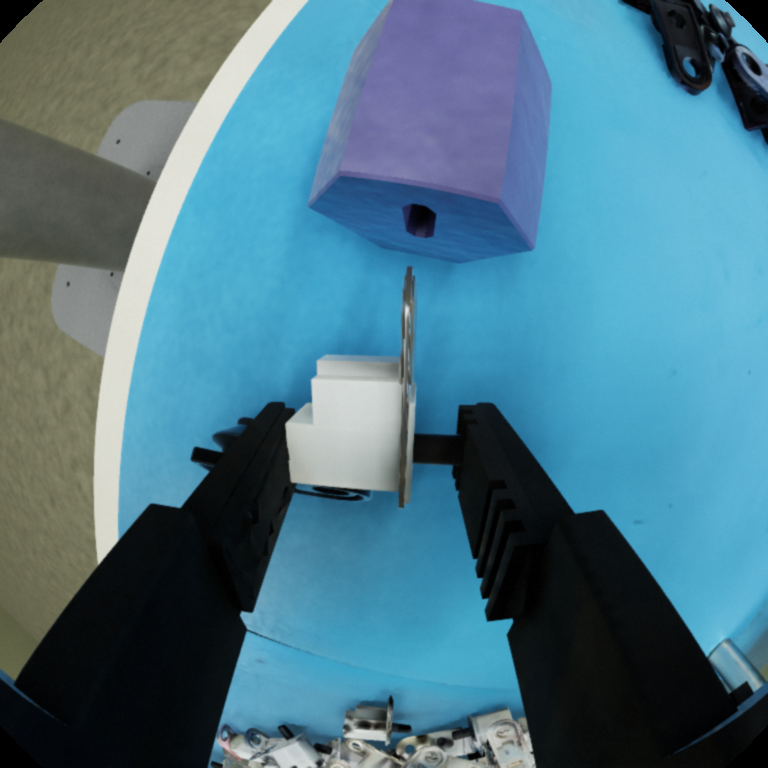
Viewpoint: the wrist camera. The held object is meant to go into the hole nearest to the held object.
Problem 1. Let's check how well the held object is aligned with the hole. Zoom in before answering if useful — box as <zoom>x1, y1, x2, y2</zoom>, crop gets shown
<zoom>210, 160, 670, 620</zoom>
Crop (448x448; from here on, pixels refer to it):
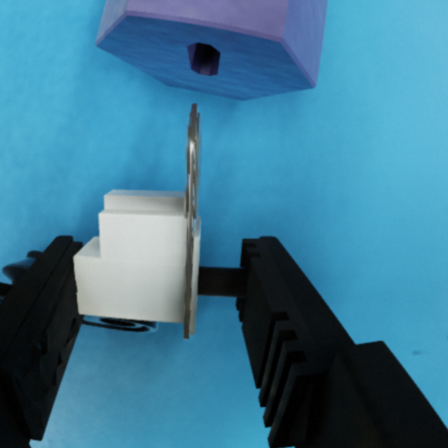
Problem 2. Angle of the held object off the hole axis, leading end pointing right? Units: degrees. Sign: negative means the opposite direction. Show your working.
Leading end at (195, 104)
30 mm back along its center line: (190, 268)
If it were straight, that would be at (160, 268)
The difference has a component of 29.6 px right
At about 5.39 px/mm, that's 29.6 / 5.39 = 5.5 mm
Its tail end leans asin(5.5 / 30) = 11° that way, so its leading end points left
=> -11
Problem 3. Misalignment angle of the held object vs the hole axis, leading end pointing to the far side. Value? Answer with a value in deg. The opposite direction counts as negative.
-4
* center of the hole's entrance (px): (204, 61)
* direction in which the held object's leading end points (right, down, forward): [0.01, -0.97, -0.24]
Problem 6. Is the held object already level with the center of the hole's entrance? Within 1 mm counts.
no
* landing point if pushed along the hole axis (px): (203, 62)
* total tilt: 11°
